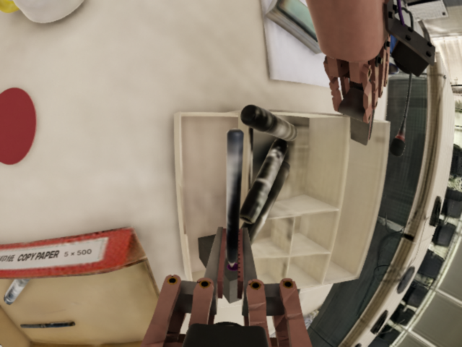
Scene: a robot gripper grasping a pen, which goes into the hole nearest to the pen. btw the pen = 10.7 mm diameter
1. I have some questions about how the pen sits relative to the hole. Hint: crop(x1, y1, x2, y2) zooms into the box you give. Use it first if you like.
crop(170, 190, 270, 290)
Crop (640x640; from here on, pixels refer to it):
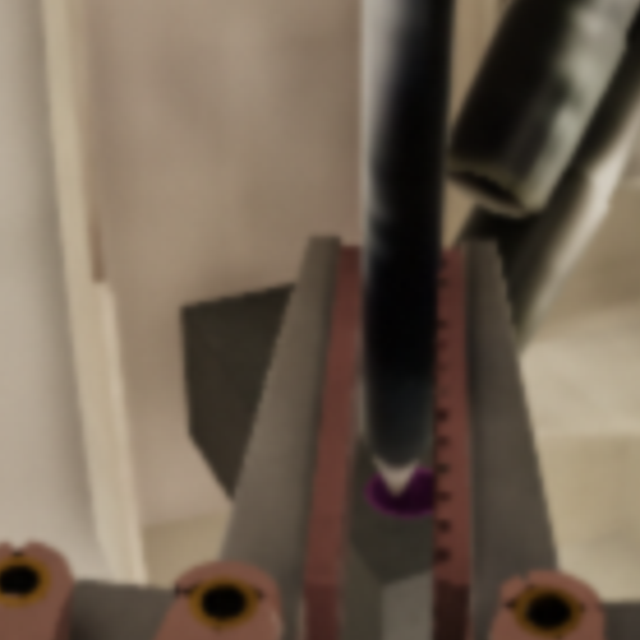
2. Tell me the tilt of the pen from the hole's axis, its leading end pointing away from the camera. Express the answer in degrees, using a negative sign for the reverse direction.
22
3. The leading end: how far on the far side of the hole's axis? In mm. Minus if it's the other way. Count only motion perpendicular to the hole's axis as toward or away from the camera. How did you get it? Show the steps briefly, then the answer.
Leading end at [395, 492], hole at [407, 491]
Gap along the axis ≈ 0.3 mm
Pushed straight in, it lands at [395, 493]
Its miss has a component of 2.5 px towards the camera
Scale that way ≈ 3.82 px/mm
Offset = 2.5 / 3.82 = 0.7 mm
=> -0.7
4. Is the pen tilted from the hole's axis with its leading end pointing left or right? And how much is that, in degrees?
0°
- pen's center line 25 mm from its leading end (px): [398, 408]
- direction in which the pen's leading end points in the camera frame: [-0.01, 0.82, 0.57]
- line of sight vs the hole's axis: 52°
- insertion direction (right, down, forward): [-0.01, 0.98, 0.21]
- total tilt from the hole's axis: 22°
